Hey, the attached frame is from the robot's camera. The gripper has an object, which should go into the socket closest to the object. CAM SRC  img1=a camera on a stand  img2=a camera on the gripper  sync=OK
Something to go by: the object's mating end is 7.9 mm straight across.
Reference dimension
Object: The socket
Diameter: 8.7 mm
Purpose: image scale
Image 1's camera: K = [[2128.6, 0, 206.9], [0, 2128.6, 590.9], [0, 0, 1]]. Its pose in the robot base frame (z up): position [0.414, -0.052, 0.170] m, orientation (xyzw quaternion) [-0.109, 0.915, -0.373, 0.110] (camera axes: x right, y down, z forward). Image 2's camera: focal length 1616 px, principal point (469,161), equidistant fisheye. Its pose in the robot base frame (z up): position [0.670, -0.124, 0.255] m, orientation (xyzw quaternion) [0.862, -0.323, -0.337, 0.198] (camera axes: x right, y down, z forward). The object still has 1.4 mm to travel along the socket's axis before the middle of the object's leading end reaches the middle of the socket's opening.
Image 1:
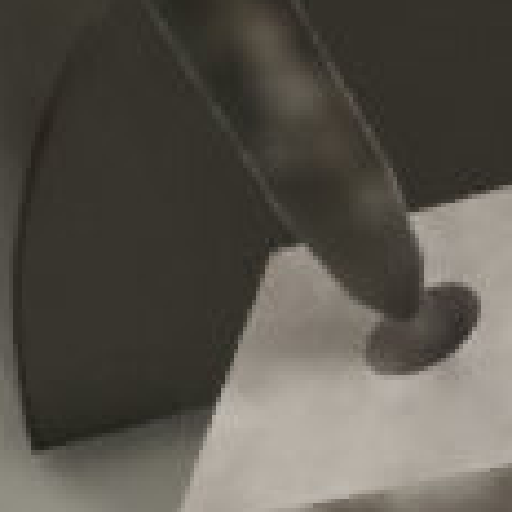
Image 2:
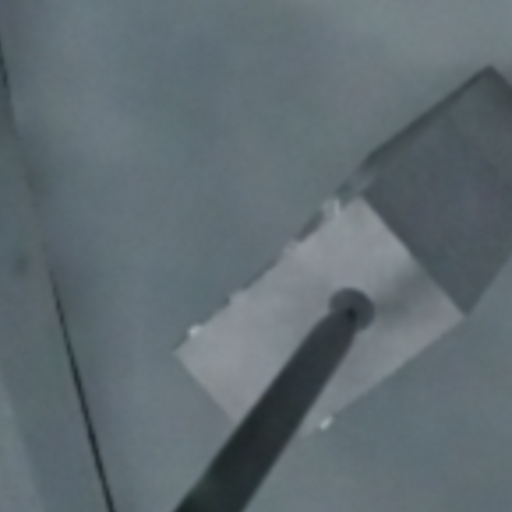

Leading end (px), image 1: (410,315)
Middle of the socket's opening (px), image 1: (422,329)
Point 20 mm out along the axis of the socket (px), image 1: (278,106)
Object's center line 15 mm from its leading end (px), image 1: (305,141)
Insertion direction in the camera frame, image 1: [0.51, 0.63, 0.59]
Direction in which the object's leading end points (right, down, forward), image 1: [0.50, 0.67, 0.55]
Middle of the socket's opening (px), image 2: (351,310)
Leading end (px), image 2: (349,312)
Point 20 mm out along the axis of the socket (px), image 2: (312,352)
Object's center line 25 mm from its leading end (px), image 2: (307,372)
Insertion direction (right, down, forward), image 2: [0.26, -0.28, 0.92]
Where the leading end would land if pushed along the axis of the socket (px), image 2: (352,309)
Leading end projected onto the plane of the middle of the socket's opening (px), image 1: (419,330)
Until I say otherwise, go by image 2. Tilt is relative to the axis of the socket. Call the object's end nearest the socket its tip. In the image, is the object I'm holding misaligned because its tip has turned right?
No
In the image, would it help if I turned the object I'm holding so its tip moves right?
Yes
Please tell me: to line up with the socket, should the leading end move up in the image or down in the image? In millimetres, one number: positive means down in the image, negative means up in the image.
0.1
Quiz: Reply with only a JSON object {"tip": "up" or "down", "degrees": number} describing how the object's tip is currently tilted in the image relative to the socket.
{"tip": "up", "degrees": 2}
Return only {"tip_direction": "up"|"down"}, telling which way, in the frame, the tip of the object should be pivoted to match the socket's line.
{"tip_direction": "down"}
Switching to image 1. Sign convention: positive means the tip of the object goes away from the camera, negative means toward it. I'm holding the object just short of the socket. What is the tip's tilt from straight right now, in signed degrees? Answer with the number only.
-3
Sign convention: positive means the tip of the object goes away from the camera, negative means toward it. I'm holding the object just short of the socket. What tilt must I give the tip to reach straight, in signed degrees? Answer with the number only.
3
